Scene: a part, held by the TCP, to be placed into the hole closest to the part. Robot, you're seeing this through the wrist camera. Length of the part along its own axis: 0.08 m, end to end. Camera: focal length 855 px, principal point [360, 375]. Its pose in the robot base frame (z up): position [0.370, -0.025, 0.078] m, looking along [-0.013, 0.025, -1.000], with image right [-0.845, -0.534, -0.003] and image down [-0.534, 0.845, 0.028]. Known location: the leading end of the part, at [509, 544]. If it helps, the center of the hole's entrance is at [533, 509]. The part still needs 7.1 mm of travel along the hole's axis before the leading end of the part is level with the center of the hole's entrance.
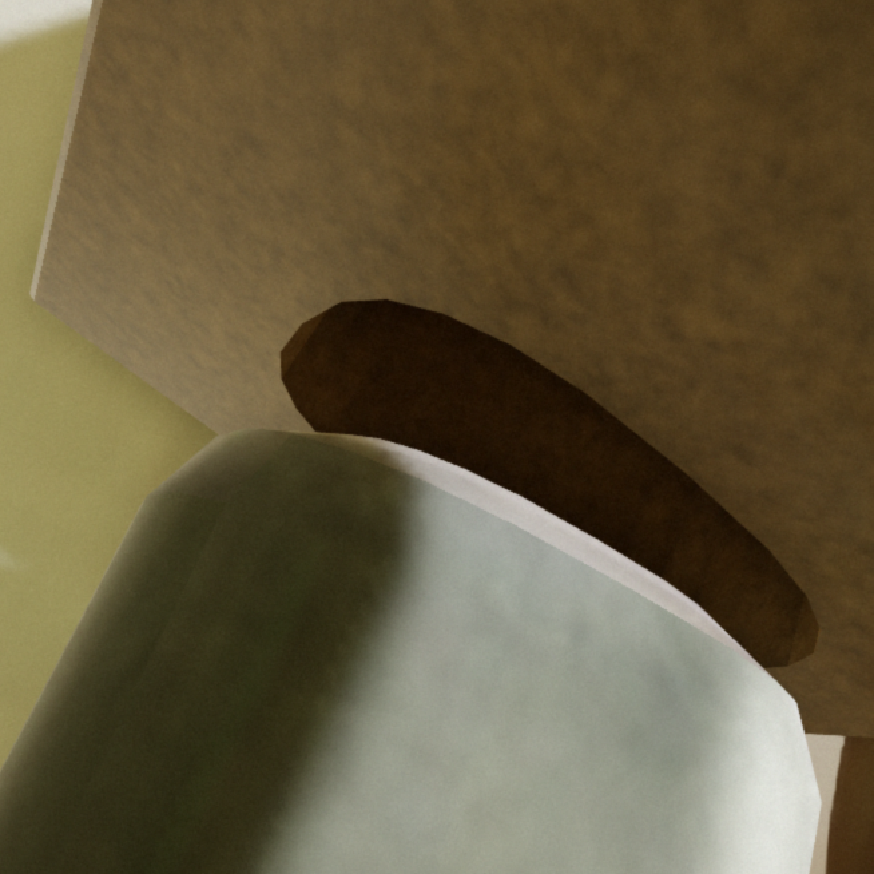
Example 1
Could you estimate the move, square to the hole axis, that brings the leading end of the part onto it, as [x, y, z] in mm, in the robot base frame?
[-2.7, 3.8, -6.3]
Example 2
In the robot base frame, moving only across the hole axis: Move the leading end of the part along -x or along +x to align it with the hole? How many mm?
-x, 2.7 mm
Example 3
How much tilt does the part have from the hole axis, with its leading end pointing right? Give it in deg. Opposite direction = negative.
-4.7
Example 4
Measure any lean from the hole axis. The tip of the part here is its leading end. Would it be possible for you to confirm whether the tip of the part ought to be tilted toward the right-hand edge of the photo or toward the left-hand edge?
It ought to be tilted toward the right-hand edge.
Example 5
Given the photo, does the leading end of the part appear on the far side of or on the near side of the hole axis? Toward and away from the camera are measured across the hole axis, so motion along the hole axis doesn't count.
Near side
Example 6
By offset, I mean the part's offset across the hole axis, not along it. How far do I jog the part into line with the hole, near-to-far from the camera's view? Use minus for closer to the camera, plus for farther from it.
+7.8 mm
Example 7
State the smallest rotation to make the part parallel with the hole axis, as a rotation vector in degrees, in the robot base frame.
[7, 4, -6]
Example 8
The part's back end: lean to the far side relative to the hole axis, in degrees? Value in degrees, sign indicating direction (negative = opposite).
9.1
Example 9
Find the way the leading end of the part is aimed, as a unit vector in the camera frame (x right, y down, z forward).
[0.38, -0.85, 0.37]
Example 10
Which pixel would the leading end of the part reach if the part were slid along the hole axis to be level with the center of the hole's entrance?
[547, 460]
